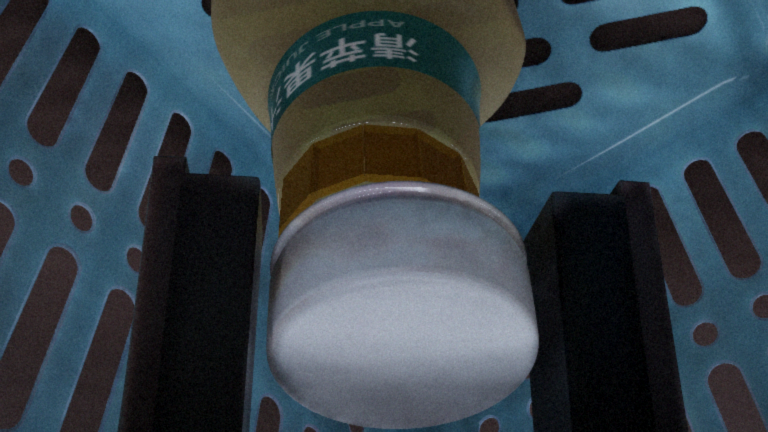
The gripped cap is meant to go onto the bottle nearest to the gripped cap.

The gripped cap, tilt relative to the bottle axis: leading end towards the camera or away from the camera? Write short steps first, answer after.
Leading end at (398, 269)
10 mm back along its center line: (401, 322)
If it were straight, that would be at (401, 318)
The difference has a component of 4.8 px away from the camera
At about 4.7 px/mm, that's 4.8 / 4.7 = 1.0 mm
Its rear end leans asin(1.0 / 10) = 6° that way, so its leading end points towards the camera
=> towards
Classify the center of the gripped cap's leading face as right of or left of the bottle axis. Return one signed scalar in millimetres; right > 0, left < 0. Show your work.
Leading end at (398, 269), bottle at (381, 256)
Gap along the axis ≈ 3.2 mm
Pushed straight on, it lands at (397, 255)
Its miss has a component of 16.4 px right
Scale that way ≈ 6.41 px/mm
Offset = 16.4 / 6.41 = 2.6 mm
=> 2.6
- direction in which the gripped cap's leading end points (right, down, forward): [-0.03, -0.72, 0.69]
